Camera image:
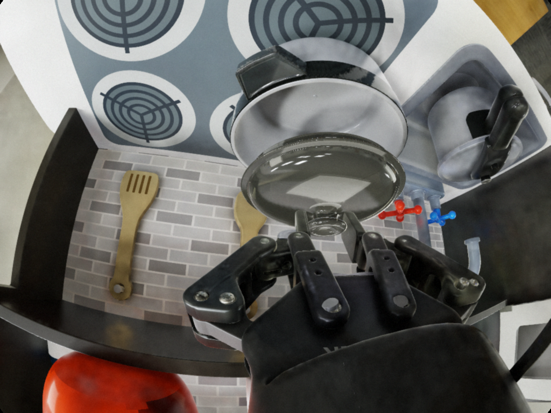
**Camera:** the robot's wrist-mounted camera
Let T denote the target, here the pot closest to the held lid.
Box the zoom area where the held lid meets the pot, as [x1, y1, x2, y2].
[170, 20, 460, 310]
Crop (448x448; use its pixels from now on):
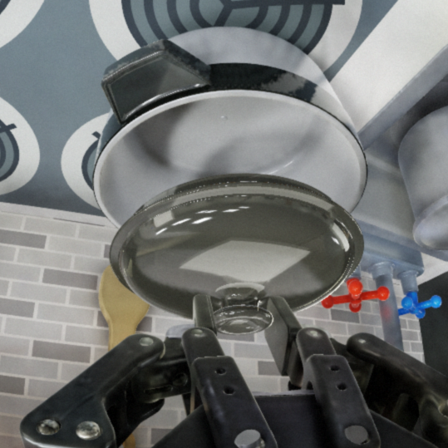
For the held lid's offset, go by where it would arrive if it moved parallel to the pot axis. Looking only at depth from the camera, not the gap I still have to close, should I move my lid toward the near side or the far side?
Toward the near side.
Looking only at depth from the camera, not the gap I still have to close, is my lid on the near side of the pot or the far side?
It's on the far side.
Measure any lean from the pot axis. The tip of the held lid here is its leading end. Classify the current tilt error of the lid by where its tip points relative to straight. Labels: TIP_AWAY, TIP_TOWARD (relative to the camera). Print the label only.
TIP_AWAY
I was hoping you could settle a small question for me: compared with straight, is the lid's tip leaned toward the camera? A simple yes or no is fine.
No
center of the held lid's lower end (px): (236, 251)
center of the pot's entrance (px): (231, 199)
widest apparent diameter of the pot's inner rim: 260 px
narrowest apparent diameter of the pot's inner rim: 158 px
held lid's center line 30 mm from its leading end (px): (240, 307)
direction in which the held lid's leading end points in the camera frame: [0.04, -0.90, 0.43]
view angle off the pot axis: 55°
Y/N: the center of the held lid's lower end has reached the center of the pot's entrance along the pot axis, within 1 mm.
no
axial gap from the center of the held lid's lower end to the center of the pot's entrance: 13.4 mm
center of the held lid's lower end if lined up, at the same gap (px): (233, 225)
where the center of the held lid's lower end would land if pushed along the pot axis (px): (235, 227)
